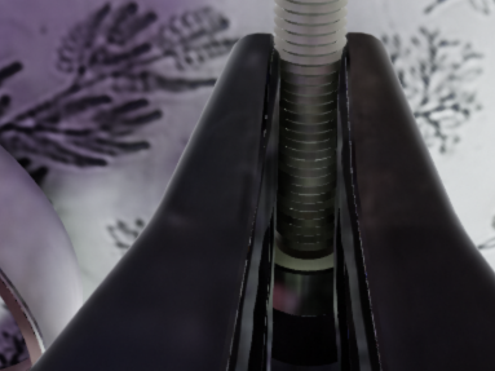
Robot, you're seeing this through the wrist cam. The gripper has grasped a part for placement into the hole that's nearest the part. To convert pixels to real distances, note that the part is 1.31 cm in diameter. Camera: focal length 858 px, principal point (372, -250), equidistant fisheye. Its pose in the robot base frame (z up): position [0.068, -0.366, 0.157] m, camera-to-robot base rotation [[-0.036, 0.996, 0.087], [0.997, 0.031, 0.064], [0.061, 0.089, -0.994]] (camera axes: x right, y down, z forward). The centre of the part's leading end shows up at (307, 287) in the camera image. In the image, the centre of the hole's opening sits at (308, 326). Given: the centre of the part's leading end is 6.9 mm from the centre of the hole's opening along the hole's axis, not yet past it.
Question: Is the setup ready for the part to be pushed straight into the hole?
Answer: Yes. It's lined up and straight, so push it straight in.
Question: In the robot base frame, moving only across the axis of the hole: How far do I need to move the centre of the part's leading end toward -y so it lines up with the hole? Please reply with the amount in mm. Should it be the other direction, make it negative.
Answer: -0.1
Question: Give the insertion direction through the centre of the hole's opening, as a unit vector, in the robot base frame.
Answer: [1.00, 0.00, 0.00]
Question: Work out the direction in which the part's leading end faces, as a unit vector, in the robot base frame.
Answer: [1.00, 0.00, 0.01]
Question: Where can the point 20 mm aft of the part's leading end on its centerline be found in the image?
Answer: (308, 163)
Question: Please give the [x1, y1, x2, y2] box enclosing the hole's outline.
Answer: [248, 289, 368, 365]
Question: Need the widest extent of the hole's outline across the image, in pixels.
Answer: 120
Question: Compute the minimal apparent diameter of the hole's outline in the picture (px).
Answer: 77
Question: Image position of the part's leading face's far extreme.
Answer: (307, 257)
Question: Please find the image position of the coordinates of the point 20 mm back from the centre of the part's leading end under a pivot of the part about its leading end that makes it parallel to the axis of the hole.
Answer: (307, 163)
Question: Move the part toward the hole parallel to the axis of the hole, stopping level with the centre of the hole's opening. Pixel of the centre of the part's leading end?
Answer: (307, 324)
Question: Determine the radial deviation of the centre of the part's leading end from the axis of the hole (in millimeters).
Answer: 0.4
